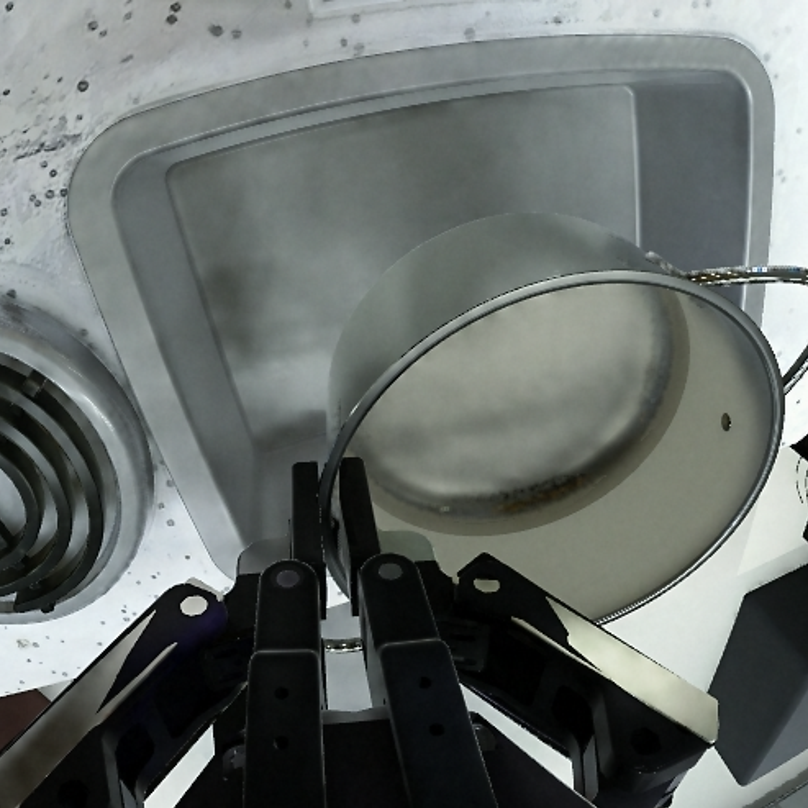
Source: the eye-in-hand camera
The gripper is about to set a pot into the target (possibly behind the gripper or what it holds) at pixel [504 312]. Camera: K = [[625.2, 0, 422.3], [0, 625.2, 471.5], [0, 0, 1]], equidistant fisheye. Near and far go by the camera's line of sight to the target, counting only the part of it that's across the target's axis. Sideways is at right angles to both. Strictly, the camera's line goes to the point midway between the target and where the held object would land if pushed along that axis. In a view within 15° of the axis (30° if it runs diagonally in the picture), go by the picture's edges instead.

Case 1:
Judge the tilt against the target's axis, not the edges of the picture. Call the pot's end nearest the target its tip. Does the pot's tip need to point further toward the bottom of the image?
Yes
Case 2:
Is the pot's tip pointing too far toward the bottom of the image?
No
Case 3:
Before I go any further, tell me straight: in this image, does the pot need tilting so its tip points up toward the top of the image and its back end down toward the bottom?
No
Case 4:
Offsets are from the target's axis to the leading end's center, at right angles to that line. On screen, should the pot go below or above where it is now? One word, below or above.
above
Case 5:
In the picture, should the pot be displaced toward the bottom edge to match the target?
No
